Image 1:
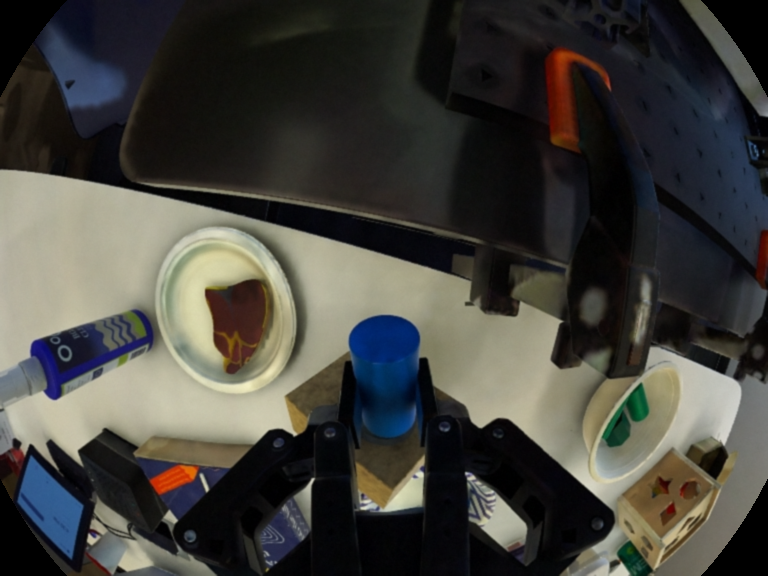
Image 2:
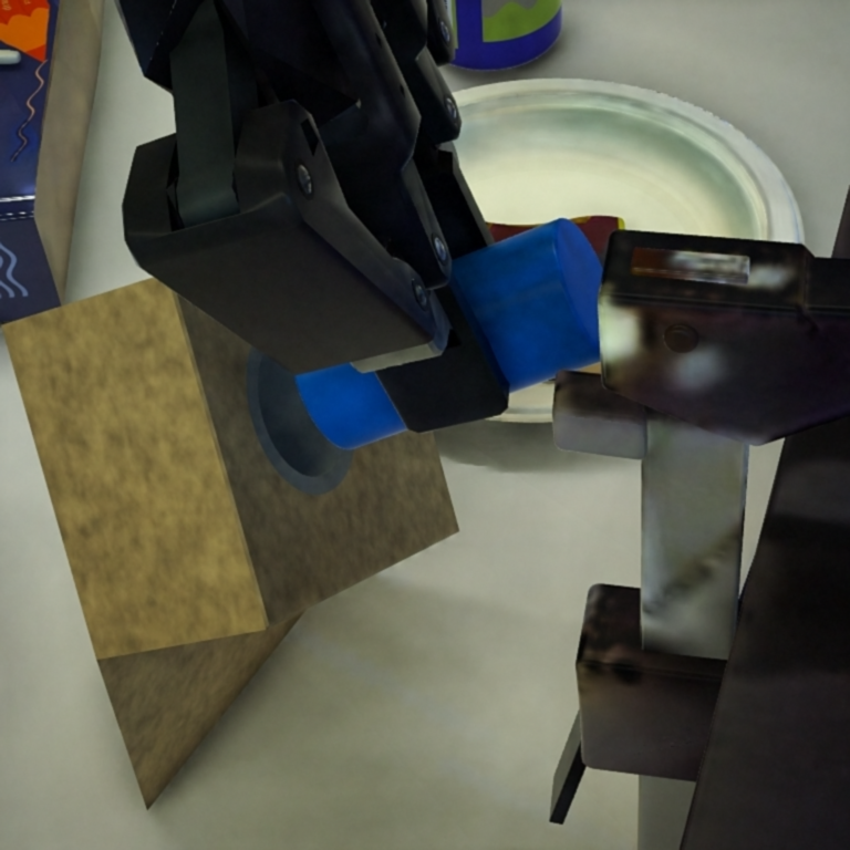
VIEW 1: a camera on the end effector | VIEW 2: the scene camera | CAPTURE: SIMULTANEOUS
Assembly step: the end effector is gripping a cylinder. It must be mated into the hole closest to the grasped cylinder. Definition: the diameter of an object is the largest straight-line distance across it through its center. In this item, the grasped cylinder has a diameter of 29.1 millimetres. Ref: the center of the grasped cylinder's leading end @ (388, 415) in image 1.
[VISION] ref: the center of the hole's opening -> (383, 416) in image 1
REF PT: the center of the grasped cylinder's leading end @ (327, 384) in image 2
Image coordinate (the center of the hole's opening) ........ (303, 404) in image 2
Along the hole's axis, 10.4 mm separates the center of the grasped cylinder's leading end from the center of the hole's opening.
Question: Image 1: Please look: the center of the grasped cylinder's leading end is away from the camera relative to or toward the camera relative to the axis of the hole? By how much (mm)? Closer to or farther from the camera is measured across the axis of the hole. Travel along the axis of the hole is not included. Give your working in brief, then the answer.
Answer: Image 1: leading end at (388, 415), hole at (383, 416)
Image 2: leading end at (327, 384), hole at (303, 404)
Let g be the gap along the axis, d the offset away from image 1's camera, and s the offset to the right in image 1
s ≈ 2.8 mm
In image 1 it looks 1.1 mm out along the axis: 0.52 g + 0.86 d - 0.01 s = 1.1
In image 2 it looks 5.9 mm out along the axis: 0.83 g + 0.28 d - 0.48 s = 5.9
Solving: g = 10.4 mm, d = -5.0 mm
Answer: 5.0 mm toward

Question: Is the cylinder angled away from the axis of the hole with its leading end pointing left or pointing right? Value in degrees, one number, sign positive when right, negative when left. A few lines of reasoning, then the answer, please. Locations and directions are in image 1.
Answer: Leading end at (388, 415)
50 mm back along its center line: (384, 353)
If it were straight, that would be at (403, 355)
The difference has a component of 18.5 px left
At about 2.36 px/mm, that's 18.5 / 2.36 = 7.8 mm
Its back end leans asin(7.8 / 50) = 9° that way, so its leading end points right
Answer: 9
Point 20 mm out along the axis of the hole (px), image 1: (387, 397)
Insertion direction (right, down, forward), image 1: [-0.11, 0.82, 0.56]
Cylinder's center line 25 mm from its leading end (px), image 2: (432, 345)
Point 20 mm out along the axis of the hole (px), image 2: (381, 385)
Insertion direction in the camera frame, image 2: [-0.84, 0.20, 0.50]
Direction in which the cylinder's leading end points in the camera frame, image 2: [-0.87, 0.31, 0.39]
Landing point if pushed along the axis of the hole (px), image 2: (287, 394)
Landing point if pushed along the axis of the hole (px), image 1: (386, 424)
